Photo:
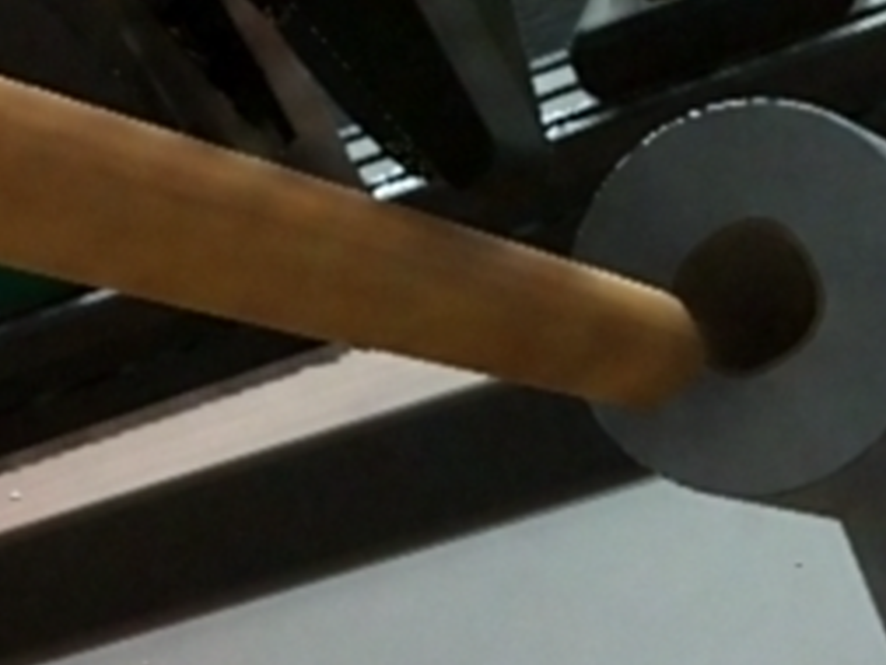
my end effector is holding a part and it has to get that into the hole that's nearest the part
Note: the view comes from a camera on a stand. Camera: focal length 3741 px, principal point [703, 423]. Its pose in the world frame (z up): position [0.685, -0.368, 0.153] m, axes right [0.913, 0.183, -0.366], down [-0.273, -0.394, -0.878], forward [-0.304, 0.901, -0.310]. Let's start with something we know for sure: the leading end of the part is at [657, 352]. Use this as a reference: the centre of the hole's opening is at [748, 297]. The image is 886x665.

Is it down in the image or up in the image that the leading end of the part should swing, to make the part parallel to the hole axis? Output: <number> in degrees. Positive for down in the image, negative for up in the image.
0
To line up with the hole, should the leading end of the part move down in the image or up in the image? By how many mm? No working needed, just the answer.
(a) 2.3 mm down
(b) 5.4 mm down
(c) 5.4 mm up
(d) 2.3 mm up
c
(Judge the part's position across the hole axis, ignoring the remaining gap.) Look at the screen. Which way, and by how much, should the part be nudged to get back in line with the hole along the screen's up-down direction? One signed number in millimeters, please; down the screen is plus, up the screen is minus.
-5.4 mm
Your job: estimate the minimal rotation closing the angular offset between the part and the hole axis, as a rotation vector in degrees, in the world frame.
[0, 0, 0]
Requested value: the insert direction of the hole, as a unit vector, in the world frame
[0.00, 0.87, -0.49]
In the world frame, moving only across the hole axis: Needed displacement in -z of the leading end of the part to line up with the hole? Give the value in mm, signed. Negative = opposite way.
-3.5
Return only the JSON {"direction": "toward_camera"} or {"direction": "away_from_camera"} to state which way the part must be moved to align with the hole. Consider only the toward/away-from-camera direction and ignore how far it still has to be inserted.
{"direction": "toward_camera"}
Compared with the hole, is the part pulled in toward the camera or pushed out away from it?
Pushed out
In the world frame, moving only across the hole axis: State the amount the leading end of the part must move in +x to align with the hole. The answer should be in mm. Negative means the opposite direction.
+3.7
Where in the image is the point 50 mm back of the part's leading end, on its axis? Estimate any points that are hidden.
[322, 261]
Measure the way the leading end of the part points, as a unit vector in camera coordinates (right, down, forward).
[0.34, 0.08, 0.94]
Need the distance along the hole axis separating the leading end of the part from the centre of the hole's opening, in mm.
10.6 mm
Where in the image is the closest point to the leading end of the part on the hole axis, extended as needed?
[695, 278]
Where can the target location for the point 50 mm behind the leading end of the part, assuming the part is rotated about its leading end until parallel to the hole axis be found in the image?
[328, 256]
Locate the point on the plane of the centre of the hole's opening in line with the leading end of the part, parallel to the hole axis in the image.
[711, 368]
